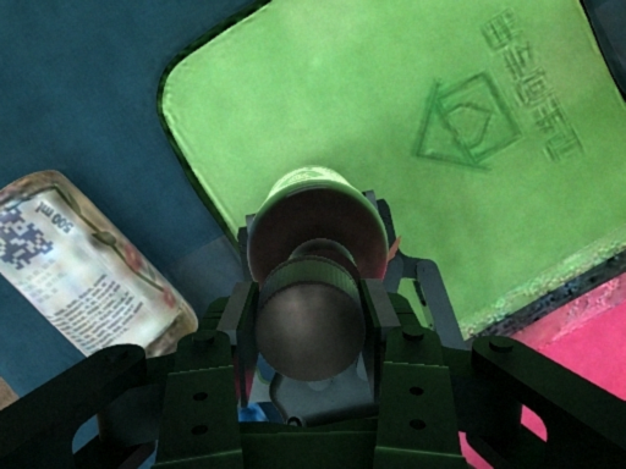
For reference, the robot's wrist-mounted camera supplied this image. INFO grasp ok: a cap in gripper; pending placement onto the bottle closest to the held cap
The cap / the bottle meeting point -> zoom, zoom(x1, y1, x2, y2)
zoom(240, 170, 440, 370)
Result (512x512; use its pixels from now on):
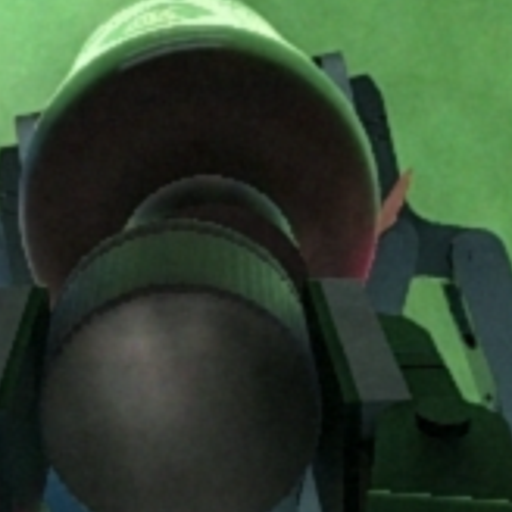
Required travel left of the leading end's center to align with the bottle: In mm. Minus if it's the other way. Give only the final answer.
-5
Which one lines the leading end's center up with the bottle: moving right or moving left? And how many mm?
Right, 5 mm
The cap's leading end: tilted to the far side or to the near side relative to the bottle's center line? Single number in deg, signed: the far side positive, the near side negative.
-6
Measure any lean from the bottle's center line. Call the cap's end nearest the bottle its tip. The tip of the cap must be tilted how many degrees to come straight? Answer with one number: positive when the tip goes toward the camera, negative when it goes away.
-6°
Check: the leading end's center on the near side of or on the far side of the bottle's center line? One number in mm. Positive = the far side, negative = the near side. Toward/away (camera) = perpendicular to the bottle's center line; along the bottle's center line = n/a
0
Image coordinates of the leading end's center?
(178, 337)
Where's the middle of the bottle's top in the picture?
(213, 301)
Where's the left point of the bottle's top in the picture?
(113, 312)
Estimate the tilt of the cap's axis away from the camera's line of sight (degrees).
24°
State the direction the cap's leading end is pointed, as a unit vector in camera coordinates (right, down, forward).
[-0.01, -0.28, 0.96]
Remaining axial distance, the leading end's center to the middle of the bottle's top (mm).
14 mm
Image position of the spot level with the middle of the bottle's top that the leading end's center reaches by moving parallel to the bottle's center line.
(176, 305)
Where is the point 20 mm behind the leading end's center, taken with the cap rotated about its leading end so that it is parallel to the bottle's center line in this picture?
(181, 393)
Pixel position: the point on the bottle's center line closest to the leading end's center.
(218, 333)
